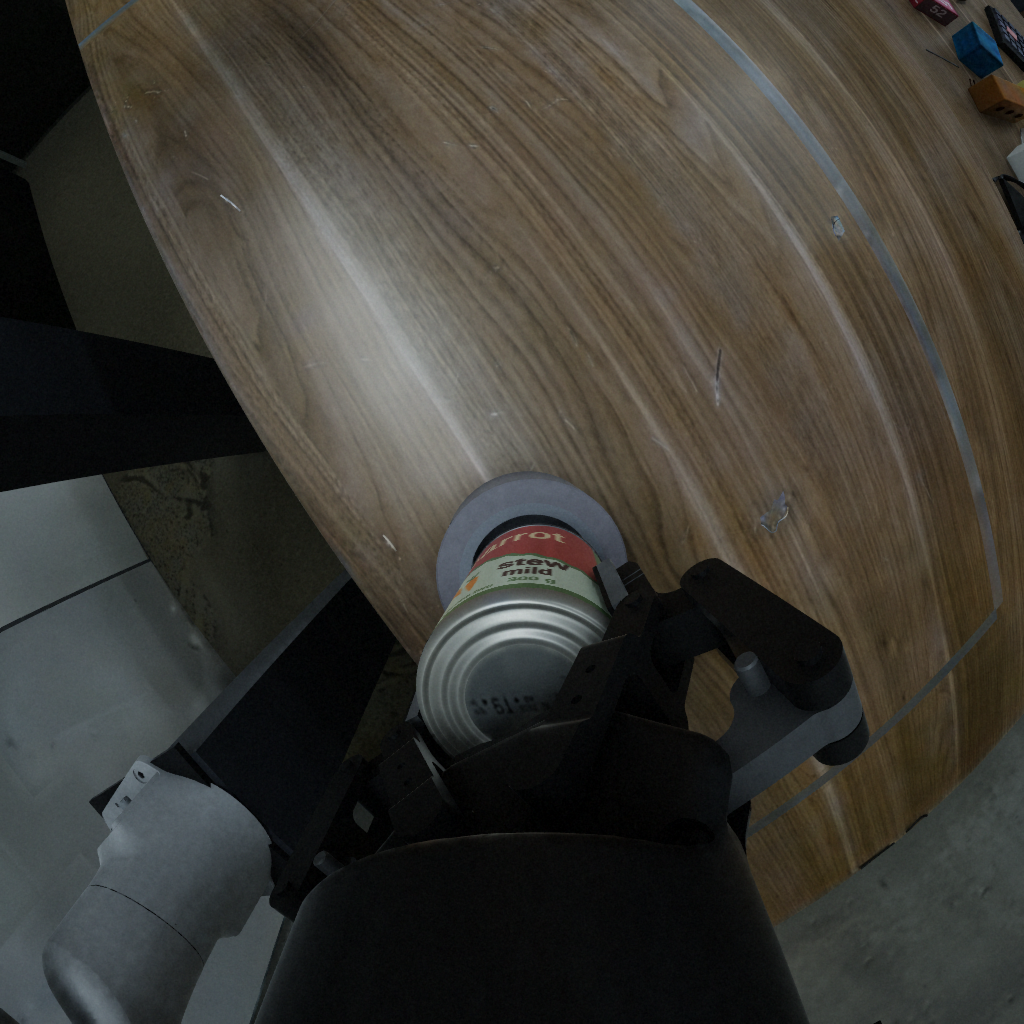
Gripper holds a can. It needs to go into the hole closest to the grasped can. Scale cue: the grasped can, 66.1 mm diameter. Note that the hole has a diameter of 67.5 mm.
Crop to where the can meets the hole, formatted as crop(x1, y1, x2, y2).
crop(330, 400, 700, 770)
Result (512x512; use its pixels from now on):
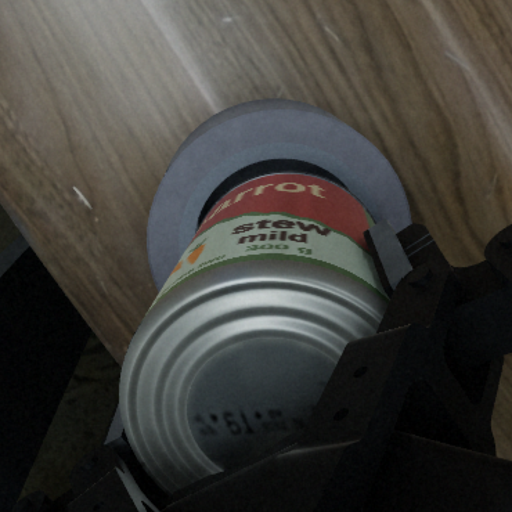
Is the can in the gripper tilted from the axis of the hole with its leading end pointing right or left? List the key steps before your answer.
Leading end at [288, 266]
50 mm back along its center line: [282, 322]
If it were straight, that would be at [304, 324]
The difference has a component of 20.5 px left
At about 3.71 px/mm, that's 20.5 / 3.71 = 5.5 mm
Its tail end leans asin(5.5 / 50) = 6° that way, so its leading end points right
So: right
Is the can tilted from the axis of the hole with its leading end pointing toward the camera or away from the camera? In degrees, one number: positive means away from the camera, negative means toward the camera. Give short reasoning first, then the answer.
Leading end at [288, 266]
50 mm back along its center line: [282, 322]
If it were straight, that would be at [304, 324]
The difference has a component of 6.5 px toward the camera
At about 3.36 px/mm, that's 6.5 / 3.36 = 1.9 mm
Its tail end leans asin(1.9 / 50) = 2° that way, so its leading end points away from the camera
So: +2
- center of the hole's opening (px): [281, 244]
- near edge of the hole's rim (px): [259, 161]
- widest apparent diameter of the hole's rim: 173 px
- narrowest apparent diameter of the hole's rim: 164 px
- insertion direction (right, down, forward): [-0.03, -0.16, 0.99]
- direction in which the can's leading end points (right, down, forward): [0.08, -0.15, 0.99]
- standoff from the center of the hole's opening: 36.2 mm
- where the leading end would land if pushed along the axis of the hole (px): [280, 237]
